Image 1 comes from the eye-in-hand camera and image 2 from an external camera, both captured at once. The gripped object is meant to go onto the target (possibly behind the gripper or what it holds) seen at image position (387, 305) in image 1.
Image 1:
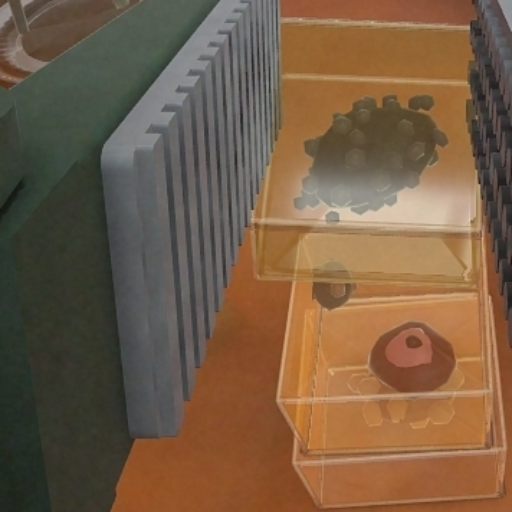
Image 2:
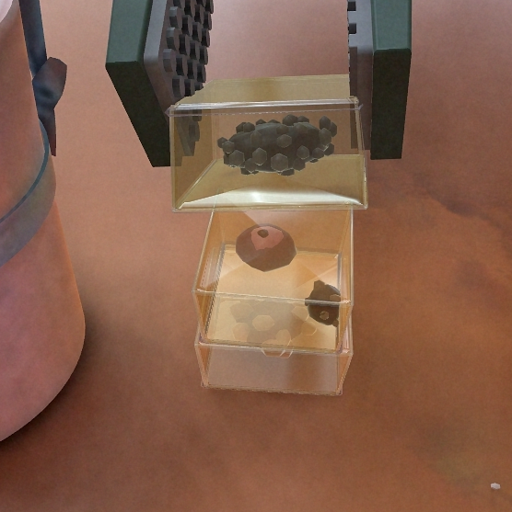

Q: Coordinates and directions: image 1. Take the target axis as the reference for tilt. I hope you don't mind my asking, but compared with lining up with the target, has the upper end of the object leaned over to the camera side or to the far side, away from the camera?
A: Camera side
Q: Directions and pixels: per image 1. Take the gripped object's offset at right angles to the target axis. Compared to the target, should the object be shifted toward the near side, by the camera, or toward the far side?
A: Toward the near side, 7 mm.
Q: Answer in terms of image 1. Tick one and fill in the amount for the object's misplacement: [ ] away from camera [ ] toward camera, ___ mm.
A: Away from camera, 7 mm
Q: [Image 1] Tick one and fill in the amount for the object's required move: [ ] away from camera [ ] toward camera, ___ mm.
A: Toward camera, 7 mm
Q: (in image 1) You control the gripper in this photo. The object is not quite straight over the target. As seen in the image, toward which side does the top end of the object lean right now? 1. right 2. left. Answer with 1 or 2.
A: 1
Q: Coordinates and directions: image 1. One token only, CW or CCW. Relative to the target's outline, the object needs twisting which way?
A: CCW
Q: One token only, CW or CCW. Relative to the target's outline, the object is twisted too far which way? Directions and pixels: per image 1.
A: CW
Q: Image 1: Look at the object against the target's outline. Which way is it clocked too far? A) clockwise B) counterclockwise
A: A
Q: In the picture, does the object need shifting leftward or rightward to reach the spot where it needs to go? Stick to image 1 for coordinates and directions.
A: It needs shifting leftward.
